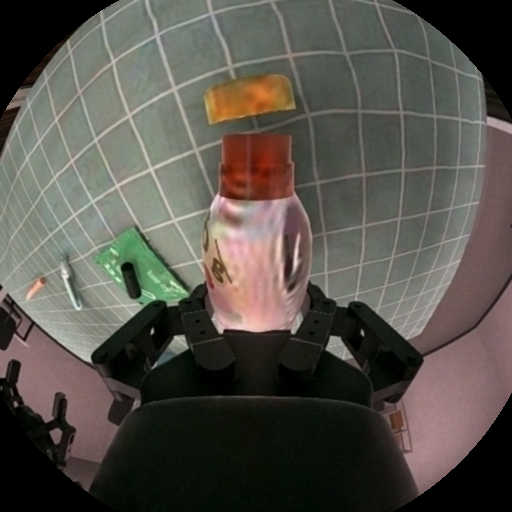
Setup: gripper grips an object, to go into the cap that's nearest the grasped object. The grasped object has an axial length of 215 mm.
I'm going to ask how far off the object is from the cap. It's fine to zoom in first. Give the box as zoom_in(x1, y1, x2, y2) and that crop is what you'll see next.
zoom_in(60, 80, 340, 360)
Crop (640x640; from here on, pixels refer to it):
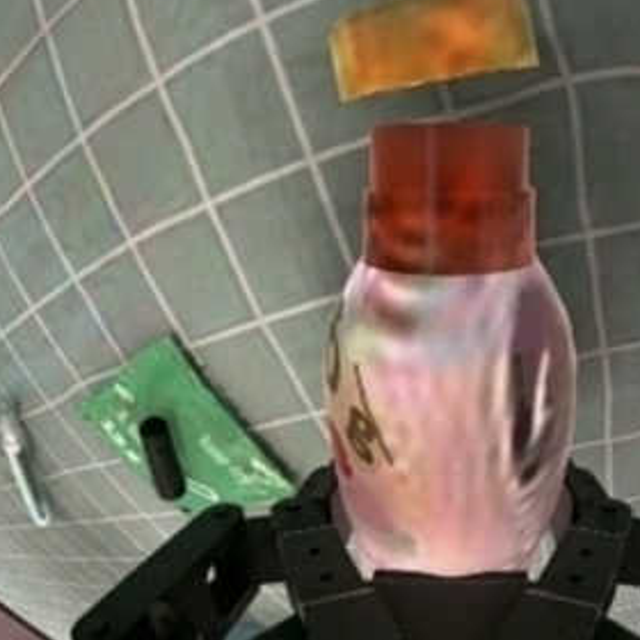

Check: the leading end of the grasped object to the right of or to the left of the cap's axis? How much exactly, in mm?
0.0 mm

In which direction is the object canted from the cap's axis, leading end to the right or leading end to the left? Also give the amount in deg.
Right, 10 deg

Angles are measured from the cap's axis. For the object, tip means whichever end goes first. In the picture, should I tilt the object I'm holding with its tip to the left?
Yes

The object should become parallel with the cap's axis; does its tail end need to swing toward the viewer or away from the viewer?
Away

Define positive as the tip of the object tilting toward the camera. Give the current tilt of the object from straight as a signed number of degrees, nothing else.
-8
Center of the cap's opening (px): [439, 78]
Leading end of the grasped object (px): [449, 124]
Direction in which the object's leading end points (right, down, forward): [-0.01, -0.86, -0.52]
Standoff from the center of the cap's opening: 10.9 mm
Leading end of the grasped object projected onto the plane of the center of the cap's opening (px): [439, 78]
